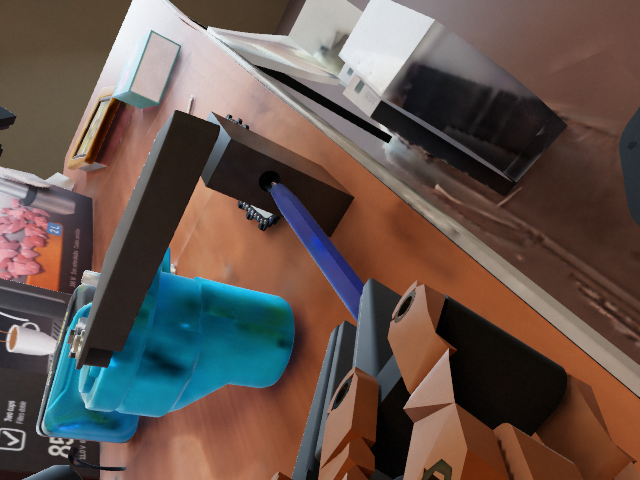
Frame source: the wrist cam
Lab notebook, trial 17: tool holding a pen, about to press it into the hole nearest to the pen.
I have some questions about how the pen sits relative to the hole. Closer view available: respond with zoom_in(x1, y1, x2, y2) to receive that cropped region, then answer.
zoom_in(210, 140, 310, 240)
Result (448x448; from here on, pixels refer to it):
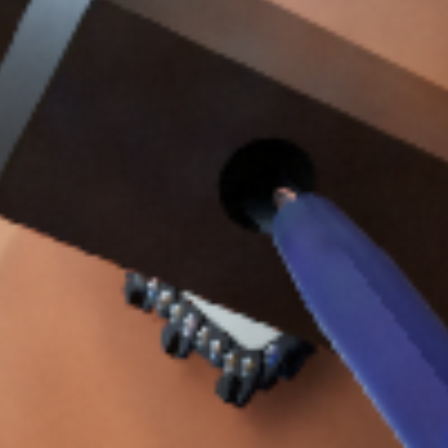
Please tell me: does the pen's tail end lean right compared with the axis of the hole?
Yes
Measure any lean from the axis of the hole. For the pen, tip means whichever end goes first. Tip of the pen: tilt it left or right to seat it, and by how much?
Right by 2.7°
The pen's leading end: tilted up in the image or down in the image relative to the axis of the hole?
Up
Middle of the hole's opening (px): x=267, y=185
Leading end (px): x=279, y=193
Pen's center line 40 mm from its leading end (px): x=427, y=376
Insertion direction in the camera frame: [-0.36, -0.46, 0.81]
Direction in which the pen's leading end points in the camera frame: [-0.40, -0.50, 0.77]
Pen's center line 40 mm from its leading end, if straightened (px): x=408, y=360
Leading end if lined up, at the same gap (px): x=277, y=197
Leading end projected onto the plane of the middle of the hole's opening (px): x=269, y=180
